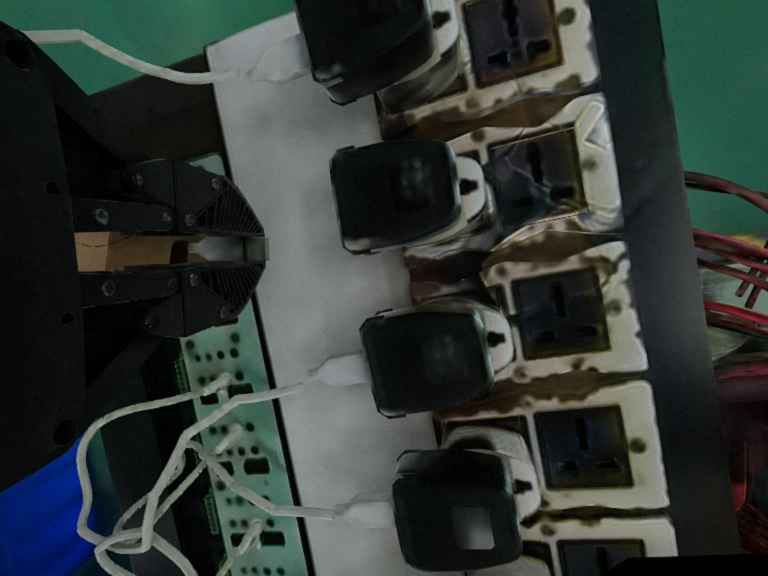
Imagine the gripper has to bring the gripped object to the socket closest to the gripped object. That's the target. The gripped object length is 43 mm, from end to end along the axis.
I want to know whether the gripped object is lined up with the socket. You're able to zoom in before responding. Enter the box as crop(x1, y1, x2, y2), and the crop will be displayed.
crop(140, 170, 300, 330)
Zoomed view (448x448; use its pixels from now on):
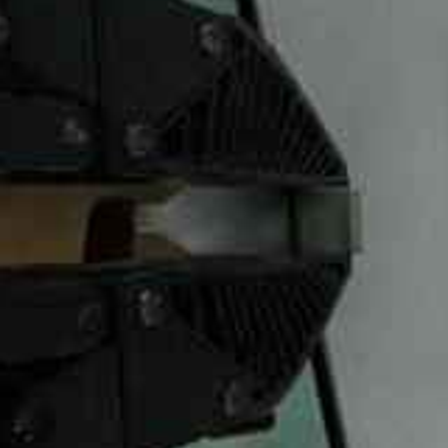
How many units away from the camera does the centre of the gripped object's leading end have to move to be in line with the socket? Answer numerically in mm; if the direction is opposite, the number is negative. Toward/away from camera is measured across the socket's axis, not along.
-3
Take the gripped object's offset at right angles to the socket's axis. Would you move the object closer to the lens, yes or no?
Yes
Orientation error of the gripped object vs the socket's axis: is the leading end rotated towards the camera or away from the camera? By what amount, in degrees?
0 degrees
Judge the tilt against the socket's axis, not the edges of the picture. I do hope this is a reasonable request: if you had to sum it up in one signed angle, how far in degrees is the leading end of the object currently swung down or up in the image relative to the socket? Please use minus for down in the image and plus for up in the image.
-13°
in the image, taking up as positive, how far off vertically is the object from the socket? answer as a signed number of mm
+7 mm
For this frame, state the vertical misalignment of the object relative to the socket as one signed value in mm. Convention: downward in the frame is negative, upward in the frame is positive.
+7 mm
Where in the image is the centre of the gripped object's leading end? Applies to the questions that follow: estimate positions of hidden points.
(141,218)
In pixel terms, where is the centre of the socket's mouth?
(108,250)
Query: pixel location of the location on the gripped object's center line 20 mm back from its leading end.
(239,220)
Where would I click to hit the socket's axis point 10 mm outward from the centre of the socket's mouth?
(155,263)
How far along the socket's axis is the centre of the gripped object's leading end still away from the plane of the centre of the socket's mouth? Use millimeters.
2 mm
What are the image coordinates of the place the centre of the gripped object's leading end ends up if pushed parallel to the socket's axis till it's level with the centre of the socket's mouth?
(130,215)
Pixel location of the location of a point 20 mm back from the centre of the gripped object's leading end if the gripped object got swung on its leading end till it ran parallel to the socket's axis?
(235,244)
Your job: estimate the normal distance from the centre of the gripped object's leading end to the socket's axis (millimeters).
8
